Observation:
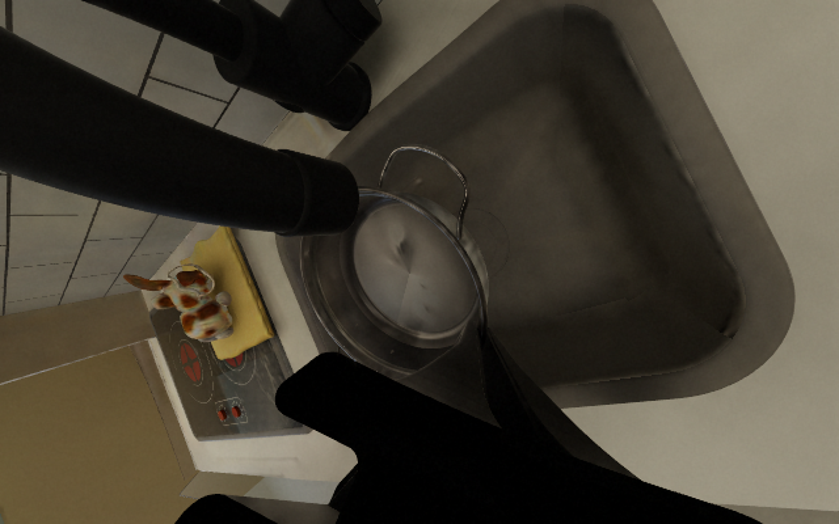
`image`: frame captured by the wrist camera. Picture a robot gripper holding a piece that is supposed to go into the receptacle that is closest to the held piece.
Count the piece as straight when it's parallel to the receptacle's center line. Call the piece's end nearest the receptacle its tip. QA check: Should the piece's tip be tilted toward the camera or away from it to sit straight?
The tip should be tilted 5° away from the camera.
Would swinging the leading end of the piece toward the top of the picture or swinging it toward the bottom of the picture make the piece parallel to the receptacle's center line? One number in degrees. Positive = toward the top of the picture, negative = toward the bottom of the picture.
-12
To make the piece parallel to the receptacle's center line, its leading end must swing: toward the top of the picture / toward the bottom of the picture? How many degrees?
12 degrees down
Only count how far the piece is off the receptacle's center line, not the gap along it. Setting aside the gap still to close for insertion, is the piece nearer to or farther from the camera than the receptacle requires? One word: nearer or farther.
farther
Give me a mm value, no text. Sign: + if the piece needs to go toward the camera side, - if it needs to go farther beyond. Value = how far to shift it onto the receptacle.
6.3
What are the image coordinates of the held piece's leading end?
(410, 272)
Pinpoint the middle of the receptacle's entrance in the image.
(425, 262)
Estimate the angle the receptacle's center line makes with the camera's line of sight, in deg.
29
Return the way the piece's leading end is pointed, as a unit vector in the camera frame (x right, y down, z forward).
[0.46, -0.37, 0.80]
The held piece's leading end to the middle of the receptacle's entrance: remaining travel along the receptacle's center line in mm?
9.0 mm
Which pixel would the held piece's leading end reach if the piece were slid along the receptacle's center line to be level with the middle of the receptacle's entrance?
(418, 269)
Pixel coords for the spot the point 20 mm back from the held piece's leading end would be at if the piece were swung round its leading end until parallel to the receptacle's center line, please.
(389, 281)
